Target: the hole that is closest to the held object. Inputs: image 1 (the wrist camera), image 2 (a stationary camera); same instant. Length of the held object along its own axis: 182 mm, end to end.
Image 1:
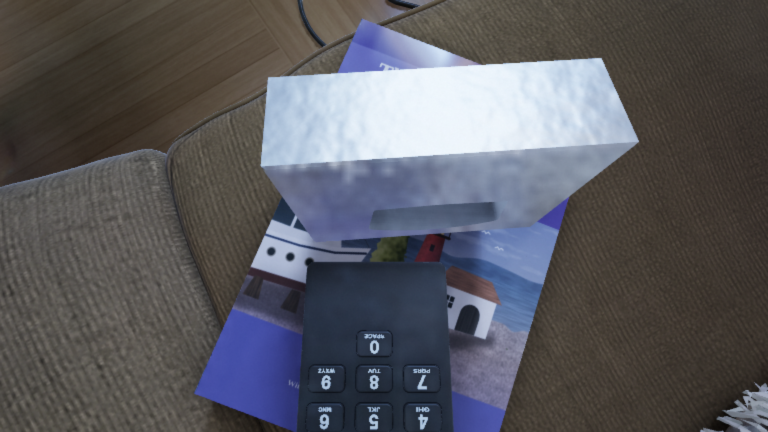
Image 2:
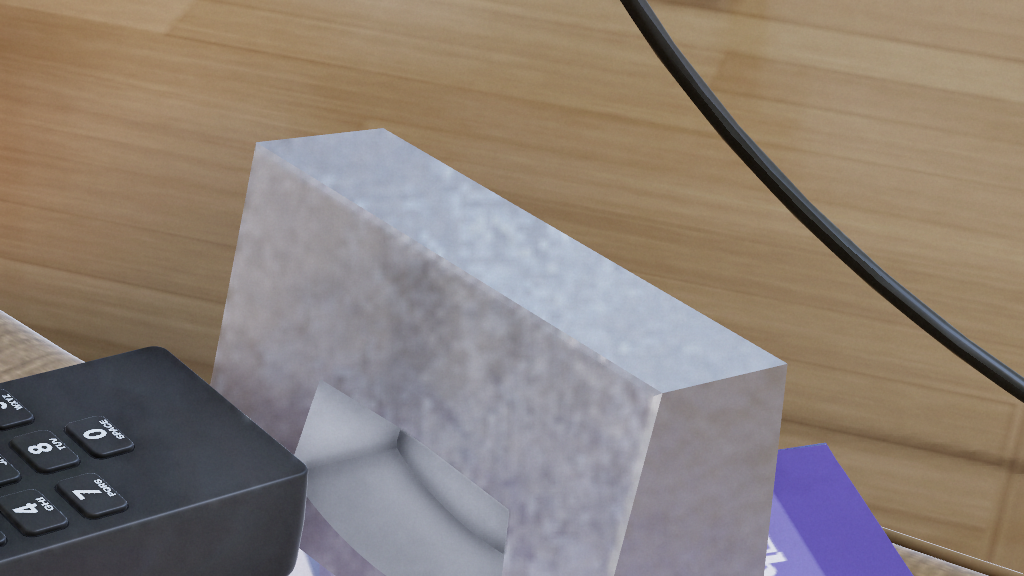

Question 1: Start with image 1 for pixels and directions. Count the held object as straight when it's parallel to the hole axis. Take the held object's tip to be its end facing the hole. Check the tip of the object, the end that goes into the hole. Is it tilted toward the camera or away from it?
Toward the camera

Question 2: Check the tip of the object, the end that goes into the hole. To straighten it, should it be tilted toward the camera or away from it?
Away from it

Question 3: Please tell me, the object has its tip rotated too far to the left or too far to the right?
Too far to the right.

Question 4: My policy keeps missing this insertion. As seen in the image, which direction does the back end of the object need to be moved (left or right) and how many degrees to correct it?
Right, 5 degrees

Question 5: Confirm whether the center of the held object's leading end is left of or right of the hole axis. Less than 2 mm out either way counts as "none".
left
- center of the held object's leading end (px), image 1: (377, 263)
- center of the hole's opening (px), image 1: (436, 218)
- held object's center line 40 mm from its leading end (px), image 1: (376, 393)
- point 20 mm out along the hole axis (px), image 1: (444, 273)
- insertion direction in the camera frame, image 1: [-0.07, -0.93, 0.37]
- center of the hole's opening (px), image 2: (397, 505)
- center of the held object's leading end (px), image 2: (233, 463)
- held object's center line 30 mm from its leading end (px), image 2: (63, 509)
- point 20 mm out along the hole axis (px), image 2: (298, 530)
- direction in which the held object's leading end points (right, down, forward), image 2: [0.77, -0.19, 0.61]
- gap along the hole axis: 1.5 cm
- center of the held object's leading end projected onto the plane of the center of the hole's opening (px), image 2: (304, 447)
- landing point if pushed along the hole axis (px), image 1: (374, 223)

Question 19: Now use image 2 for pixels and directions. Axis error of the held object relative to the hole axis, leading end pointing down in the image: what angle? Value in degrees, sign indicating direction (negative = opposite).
-2
